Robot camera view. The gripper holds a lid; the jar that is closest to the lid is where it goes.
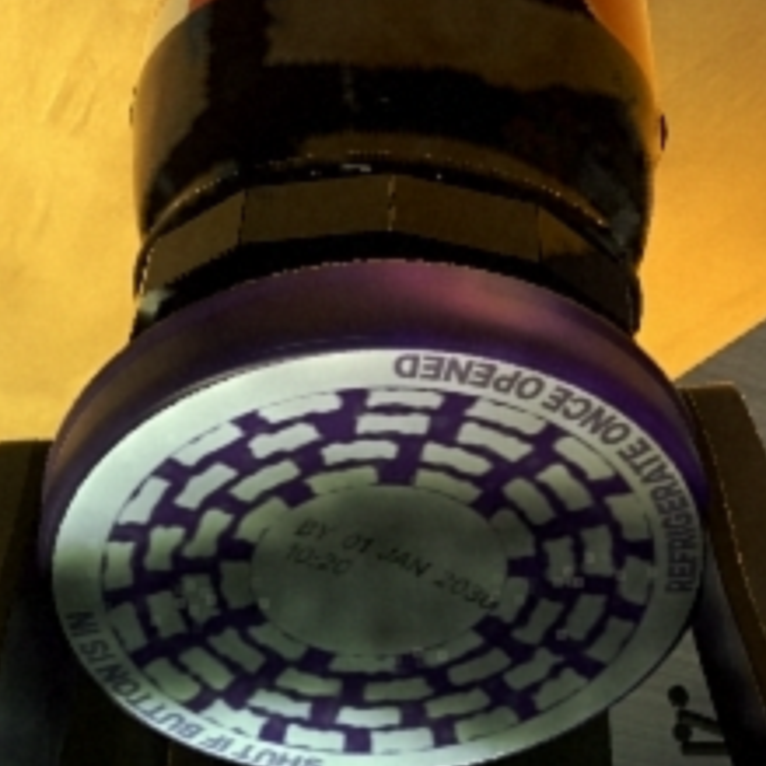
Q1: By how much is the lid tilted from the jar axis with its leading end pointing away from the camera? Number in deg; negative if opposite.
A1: 17.9
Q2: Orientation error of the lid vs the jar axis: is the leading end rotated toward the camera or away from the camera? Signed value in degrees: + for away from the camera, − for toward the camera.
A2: 17.9
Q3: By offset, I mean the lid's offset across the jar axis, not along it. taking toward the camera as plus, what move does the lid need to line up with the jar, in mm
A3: -7 mm
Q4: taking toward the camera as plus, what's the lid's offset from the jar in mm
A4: +7 mm
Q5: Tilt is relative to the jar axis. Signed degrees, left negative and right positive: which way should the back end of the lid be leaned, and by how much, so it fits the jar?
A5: -5.2°
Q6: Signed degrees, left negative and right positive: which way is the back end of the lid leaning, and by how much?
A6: +5.2°
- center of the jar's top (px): (381, 380)
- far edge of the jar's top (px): (375, 488)
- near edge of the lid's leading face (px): (377, 256)
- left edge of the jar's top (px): (125, 364)
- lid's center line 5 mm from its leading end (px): (377, 554)
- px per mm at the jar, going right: 8.6
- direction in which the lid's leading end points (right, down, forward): [-0.03, -0.51, 0.86]
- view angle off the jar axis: 61.9°
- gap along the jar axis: 19 mm
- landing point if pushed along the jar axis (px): (383, 352)
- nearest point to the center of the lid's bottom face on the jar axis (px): (373, 538)
